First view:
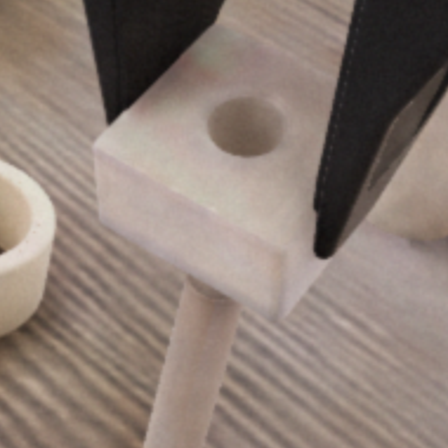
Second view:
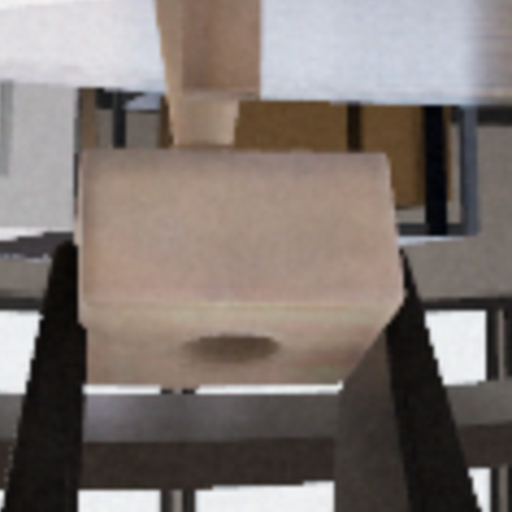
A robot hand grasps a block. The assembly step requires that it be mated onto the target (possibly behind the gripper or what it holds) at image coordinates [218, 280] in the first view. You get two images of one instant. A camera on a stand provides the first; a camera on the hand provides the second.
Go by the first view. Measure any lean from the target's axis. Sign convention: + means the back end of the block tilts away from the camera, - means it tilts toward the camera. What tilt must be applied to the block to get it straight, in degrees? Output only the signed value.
+18.6
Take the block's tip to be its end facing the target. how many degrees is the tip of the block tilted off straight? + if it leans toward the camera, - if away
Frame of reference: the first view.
-18.6°
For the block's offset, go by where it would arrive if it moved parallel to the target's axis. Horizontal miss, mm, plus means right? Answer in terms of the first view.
0.7 mm
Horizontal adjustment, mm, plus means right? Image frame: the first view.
-0.7 mm
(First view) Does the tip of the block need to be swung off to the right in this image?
No.
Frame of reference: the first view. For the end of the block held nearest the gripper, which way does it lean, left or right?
left
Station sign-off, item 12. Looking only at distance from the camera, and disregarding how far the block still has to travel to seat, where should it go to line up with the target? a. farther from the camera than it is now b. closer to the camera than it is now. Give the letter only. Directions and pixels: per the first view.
b
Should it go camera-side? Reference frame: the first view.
Yes.
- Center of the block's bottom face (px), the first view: (243, 202)
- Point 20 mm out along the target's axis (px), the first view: (249, 161)
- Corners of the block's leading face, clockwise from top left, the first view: (212, 94), (391, 183), (279, 326), (92, 222)
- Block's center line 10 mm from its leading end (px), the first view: (244, 154)
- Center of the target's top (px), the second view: (220, 97)
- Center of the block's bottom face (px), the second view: (221, 209)
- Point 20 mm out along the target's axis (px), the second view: (218, 290)
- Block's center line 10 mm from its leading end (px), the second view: (226, 298)
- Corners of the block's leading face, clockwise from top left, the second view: (81, 144), (392, 148), (334, 258), (72, 256)
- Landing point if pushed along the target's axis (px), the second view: (221, 101)
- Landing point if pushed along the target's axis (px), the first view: (226, 268)
